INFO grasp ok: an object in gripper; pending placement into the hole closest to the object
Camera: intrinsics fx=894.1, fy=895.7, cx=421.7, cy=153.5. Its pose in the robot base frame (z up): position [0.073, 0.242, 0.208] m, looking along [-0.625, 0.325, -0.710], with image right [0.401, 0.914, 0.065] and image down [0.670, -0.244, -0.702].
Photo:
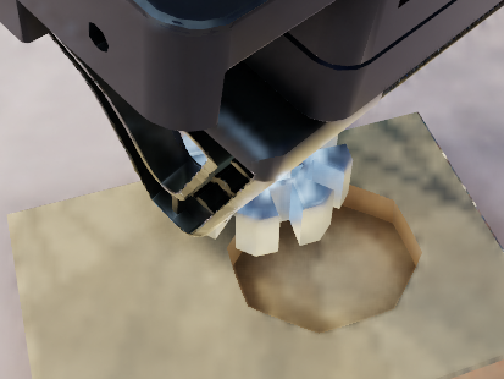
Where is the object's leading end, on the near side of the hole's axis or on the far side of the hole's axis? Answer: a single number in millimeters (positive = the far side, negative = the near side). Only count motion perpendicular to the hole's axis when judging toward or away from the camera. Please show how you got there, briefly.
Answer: Leading end at (264, 189), hole at (325, 250)
Gap along the axis ≈ 4.1 mm
Pushed straight in, it lands at (266, 202)
Its miss has a component of 51.1 px to the far side
Scale that way ≈ 3.87 px/mm
Offset = 51.1 / 3.87 = 13.2 mm
Answer: +13.2
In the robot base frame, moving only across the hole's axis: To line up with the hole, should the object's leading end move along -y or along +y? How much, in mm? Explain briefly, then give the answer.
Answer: Move right ≈ 11.1 mm, along [0.27, 0.96, 0.00]
Move to the far side ≈ -13.2 mm, along [-0.96, 0.27, 0.00]
y: 11.1 × 0.96 + -13.2 × 0.27 = 7.1 mm
Answer: +y, 7.1 mm
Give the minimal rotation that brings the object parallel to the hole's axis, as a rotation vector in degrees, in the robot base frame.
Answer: [3, -6, 0]
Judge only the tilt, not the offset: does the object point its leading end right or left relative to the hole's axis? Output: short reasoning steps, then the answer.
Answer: Leading end at (264, 189)
10 mm back along its center line: (266, 156)
If it were straight, that would be at (261, 153)
The difference has a component of 4.2 px right
At about 5.31 px/mm, that's 4.2 / 5.31 = 0.8 mm
Its upper end leans asin(0.8 / 10) = 5° that way, so its leading end points left
Answer: Left
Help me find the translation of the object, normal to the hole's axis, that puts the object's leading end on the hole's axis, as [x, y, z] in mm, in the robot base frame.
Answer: [15.7, 7.1, 0.0]
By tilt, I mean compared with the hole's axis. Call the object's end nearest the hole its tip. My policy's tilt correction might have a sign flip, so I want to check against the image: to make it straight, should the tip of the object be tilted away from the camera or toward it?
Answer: The tip should be tilted toward the camera.
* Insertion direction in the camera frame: [-0.07, 0.70, 0.71]
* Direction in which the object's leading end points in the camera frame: [-0.15, 0.65, 0.75]
